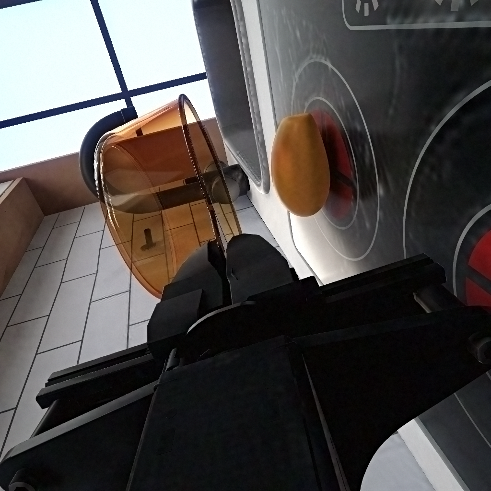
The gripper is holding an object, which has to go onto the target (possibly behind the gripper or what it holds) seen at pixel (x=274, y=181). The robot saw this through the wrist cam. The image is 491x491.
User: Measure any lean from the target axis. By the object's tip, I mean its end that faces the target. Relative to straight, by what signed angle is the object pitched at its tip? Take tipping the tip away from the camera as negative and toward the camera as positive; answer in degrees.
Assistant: +10°
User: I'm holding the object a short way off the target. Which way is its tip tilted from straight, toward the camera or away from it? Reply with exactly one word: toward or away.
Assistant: toward
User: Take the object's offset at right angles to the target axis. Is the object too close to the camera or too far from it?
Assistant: Too close
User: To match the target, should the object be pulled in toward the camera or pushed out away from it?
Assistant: Pushed out
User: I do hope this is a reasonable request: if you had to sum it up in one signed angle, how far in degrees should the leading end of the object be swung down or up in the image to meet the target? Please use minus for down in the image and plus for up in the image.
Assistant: -4°
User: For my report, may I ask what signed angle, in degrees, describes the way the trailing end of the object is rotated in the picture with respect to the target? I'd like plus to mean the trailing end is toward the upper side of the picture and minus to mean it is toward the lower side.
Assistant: -4°
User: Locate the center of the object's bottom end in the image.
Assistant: [221, 191]
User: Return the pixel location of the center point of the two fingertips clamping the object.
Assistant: [236, 269]
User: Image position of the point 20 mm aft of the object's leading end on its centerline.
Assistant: [178, 206]
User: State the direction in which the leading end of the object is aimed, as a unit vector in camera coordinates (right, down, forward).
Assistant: [0.94, -0.32, -0.08]
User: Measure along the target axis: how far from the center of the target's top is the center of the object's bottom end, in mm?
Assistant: 25.0 mm
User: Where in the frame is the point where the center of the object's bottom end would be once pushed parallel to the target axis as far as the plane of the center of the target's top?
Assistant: [275, 177]
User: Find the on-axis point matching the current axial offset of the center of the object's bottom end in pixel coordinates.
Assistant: [221, 196]
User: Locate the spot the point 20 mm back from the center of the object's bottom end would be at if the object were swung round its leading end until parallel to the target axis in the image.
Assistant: [176, 204]
